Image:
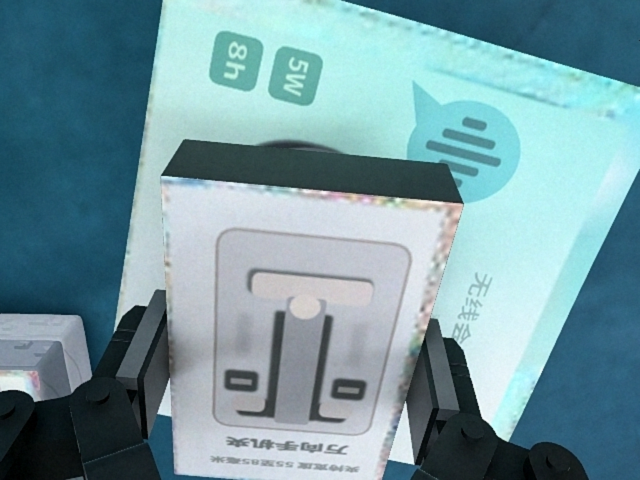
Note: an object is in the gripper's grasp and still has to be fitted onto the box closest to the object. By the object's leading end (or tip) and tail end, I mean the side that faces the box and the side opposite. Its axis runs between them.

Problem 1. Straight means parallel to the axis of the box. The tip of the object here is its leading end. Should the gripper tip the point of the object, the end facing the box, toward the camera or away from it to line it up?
Away from it

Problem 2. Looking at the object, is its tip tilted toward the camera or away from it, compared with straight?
toward

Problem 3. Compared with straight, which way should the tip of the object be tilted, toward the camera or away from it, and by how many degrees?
Away from the camera, 10°

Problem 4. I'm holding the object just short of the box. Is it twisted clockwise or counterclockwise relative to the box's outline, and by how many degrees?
Counterclockwise, 8 degrees.

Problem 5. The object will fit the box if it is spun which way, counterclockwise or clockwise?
clockwise

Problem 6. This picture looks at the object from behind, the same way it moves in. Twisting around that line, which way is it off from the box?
Counterclockwise.

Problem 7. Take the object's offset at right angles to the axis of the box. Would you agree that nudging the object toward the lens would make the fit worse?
No

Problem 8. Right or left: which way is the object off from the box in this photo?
It's off to the left.

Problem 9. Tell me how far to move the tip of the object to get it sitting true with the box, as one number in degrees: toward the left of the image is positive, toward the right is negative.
2°
